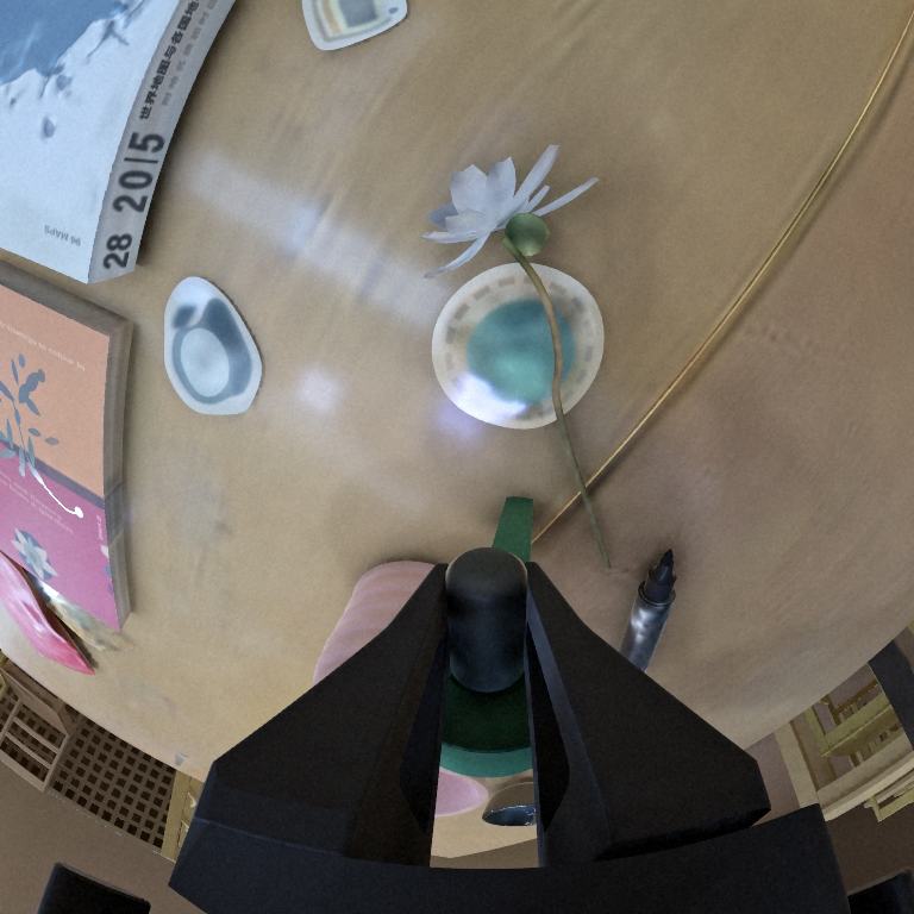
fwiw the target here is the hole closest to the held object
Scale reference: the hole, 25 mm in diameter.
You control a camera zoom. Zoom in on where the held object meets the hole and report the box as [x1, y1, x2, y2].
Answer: [370, 550, 590, 770]
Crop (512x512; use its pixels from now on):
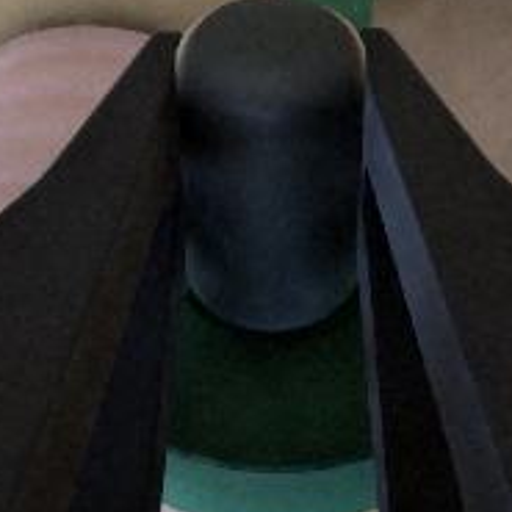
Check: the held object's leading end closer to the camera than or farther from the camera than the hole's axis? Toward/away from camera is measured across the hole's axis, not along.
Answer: closer
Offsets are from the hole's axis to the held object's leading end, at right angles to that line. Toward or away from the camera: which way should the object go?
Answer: Away from the camera
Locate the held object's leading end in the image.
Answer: (273, 262)
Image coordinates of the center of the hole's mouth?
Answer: (278, 257)
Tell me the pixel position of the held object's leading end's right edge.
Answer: (360, 262)
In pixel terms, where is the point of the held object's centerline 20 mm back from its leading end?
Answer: (272, 150)
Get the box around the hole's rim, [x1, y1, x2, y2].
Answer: [174, 180, 381, 344]
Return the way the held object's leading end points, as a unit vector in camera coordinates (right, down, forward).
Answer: [0.05, 0.88, 0.46]
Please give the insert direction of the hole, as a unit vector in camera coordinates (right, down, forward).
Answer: [0.03, 0.87, 0.48]
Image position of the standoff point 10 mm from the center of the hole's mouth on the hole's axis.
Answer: (279, 209)
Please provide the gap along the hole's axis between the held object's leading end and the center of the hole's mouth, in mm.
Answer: 4.3
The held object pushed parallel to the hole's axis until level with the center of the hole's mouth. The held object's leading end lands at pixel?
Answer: (272, 282)
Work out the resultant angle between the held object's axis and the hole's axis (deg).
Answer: 2
